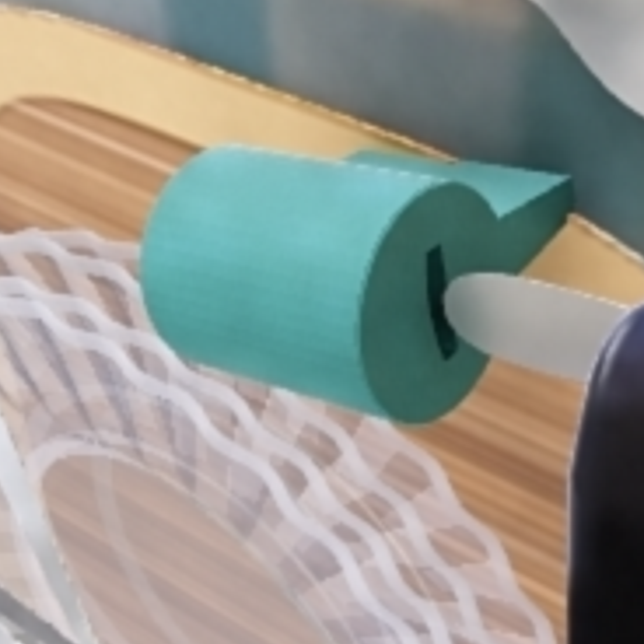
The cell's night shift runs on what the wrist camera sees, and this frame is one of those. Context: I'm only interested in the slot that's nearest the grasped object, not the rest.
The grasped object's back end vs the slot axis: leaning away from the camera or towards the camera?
away

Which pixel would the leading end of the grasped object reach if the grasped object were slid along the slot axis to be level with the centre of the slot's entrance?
(429, 301)

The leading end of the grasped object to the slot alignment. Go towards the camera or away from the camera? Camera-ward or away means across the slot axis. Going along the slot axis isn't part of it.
away

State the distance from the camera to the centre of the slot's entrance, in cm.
19.9 cm

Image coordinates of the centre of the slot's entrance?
(439, 305)

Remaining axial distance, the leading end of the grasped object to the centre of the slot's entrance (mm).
3.0 mm

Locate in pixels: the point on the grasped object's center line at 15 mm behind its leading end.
(532, 325)

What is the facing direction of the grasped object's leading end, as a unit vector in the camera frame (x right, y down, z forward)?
[-0.87, -0.21, 0.44]

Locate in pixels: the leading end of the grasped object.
(445, 305)
